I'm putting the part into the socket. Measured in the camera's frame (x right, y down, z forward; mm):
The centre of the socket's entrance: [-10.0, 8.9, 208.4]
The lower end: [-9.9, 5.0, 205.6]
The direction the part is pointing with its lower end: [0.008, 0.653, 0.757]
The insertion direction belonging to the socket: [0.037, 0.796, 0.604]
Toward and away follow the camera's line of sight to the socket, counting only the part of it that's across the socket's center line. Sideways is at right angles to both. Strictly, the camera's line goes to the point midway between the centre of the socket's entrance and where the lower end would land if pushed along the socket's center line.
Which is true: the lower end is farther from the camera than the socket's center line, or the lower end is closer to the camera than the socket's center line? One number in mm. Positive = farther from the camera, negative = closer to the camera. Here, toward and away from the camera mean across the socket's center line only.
0.1
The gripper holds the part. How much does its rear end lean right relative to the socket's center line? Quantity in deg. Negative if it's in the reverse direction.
0.5
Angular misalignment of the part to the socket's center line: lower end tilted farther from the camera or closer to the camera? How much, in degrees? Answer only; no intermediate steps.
Farther, 12.2 deg
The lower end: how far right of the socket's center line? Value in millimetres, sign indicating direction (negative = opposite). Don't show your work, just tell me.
0.3
